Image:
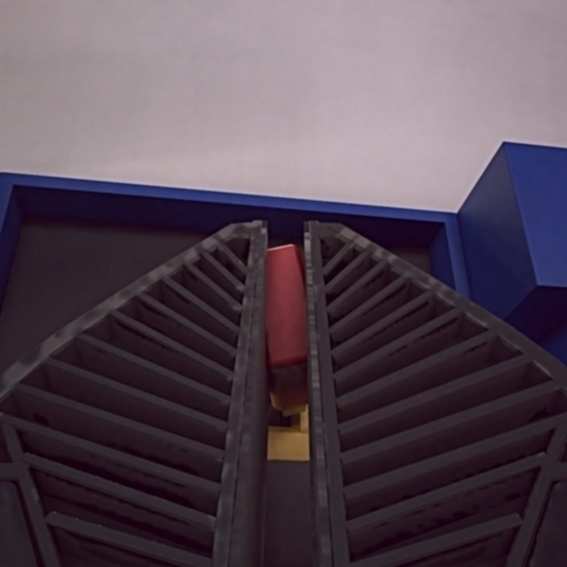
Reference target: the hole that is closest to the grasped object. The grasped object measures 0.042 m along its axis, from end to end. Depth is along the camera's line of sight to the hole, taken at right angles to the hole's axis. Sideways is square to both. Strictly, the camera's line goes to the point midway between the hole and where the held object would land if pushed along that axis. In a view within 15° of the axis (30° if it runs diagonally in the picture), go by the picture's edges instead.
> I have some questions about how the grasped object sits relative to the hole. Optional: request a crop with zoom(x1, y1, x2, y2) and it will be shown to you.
zoom(160, 200, 430, 470)
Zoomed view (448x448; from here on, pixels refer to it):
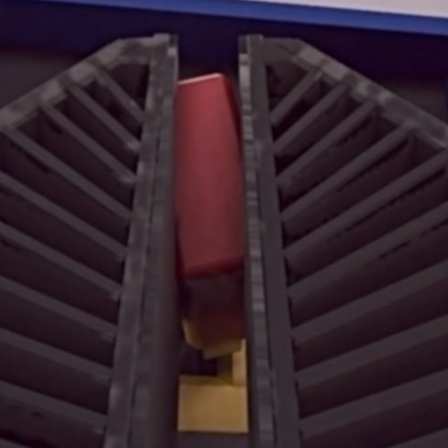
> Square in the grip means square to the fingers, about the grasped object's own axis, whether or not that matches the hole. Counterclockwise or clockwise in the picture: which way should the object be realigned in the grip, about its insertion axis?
clockwise
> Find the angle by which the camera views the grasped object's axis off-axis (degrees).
14°
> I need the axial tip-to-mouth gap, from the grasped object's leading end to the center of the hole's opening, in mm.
3 mm
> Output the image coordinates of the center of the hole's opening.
(193, 316)
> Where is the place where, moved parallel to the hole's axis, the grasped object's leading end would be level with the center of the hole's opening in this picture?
(208, 314)
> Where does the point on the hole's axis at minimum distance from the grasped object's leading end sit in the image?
(196, 308)
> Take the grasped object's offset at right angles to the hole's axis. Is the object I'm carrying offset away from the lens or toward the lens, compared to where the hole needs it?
It's offset away from the lens.
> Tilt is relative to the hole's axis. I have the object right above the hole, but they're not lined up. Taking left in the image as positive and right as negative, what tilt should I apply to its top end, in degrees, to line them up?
-6°
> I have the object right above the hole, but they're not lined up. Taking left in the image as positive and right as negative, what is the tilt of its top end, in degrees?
6°
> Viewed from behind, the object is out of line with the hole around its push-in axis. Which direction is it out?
Counterclockwise
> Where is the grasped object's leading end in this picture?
(211, 305)
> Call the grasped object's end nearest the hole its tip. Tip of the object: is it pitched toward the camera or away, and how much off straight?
Away, 11°
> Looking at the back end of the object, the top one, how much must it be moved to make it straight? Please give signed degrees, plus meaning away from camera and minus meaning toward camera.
+11°
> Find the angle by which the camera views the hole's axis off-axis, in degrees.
22°
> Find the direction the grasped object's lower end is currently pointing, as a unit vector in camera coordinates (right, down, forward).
[0.02, 0.39, 0.92]
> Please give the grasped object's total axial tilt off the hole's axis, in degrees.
12°
